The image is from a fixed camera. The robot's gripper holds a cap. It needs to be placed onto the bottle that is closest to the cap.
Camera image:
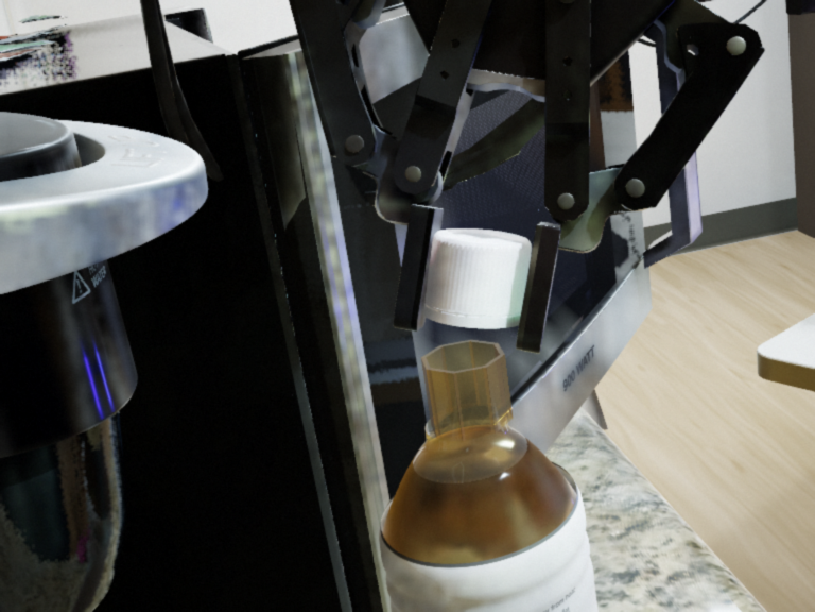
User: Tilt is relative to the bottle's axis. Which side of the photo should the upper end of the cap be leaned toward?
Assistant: The left.

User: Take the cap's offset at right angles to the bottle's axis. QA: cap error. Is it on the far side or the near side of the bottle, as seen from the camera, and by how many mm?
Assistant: Far side, 2.2 mm

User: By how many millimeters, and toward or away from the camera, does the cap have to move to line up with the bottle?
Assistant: 2.2 mm toward the camera.

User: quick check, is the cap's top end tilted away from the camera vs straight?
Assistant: yes

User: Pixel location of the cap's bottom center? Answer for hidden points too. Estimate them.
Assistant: x=474, y=317

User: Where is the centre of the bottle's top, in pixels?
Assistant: x=462, y=355

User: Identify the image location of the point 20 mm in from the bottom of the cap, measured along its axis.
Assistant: x=479, y=251

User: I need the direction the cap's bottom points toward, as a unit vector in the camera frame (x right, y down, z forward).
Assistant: [-0.07, 0.98, 0.21]

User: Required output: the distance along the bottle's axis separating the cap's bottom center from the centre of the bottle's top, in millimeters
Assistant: 10.9 mm

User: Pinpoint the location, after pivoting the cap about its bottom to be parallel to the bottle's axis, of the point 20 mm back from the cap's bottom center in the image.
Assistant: x=465, y=253

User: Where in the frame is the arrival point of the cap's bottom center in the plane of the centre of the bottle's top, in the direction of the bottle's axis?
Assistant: x=478, y=350
